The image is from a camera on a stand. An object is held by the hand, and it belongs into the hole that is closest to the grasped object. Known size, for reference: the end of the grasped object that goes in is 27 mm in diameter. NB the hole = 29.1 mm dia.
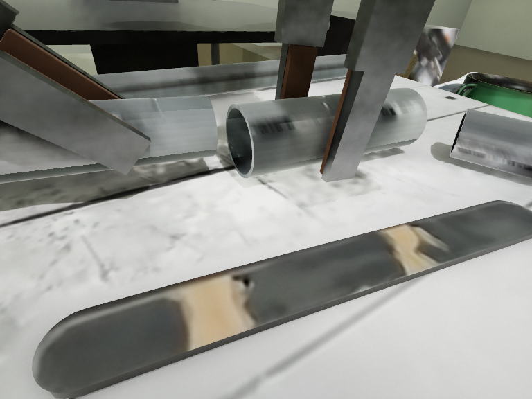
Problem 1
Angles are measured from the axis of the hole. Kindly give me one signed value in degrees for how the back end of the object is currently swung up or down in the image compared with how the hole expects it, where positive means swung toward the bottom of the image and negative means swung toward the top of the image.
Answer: -3°
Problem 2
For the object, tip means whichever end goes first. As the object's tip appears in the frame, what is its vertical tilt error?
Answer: Tip tilted down
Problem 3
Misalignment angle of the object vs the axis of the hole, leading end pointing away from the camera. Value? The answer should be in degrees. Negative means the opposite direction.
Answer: 1
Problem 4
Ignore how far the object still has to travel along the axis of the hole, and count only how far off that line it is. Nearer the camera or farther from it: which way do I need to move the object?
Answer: Nearer the camera.
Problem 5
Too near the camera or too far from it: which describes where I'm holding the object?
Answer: Too far from it.
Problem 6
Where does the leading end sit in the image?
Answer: [208, 126]
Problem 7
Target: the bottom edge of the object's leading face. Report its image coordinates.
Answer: [212, 156]
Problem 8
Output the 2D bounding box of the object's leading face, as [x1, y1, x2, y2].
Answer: [200, 95, 217, 156]
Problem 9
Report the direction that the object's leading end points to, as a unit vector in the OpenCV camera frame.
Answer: [0.89, -0.18, 0.41]
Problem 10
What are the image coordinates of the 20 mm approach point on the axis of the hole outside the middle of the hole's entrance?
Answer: [195, 149]
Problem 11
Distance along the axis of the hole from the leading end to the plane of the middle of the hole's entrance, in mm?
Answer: 9.9 mm
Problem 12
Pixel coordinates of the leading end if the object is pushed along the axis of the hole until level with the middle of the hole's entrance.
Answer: [228, 123]
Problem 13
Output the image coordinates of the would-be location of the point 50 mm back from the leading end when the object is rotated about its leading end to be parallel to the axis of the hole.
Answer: [85, 144]
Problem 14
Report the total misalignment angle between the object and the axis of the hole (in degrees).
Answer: 4°
